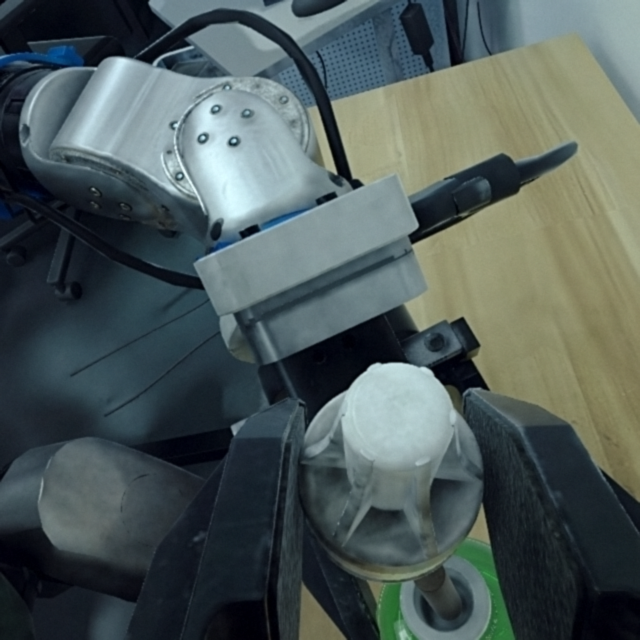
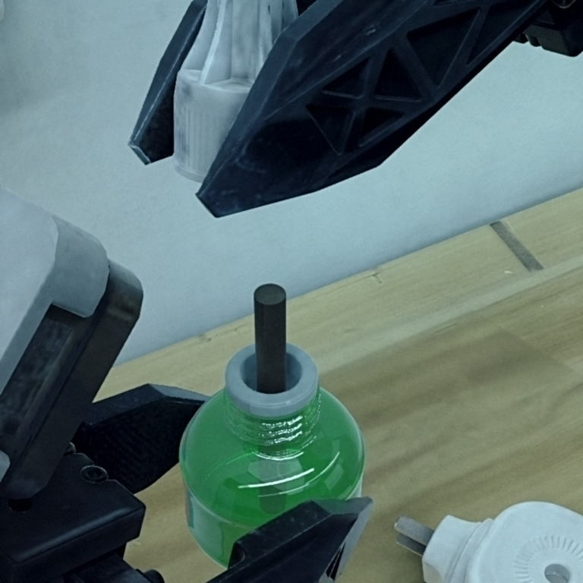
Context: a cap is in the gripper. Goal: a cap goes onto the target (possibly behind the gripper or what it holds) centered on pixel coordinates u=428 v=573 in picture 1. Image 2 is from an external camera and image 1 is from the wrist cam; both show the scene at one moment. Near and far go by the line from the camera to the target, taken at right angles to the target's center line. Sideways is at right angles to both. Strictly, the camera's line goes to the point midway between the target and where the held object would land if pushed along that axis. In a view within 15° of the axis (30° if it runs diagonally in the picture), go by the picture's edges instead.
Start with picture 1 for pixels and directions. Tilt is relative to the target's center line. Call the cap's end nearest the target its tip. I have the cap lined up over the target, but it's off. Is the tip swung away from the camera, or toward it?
Away from the camera.

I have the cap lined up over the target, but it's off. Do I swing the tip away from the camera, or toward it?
Toward the camera.

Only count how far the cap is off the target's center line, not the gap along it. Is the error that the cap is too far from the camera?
Yes

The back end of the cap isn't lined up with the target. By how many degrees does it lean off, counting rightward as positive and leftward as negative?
+7°
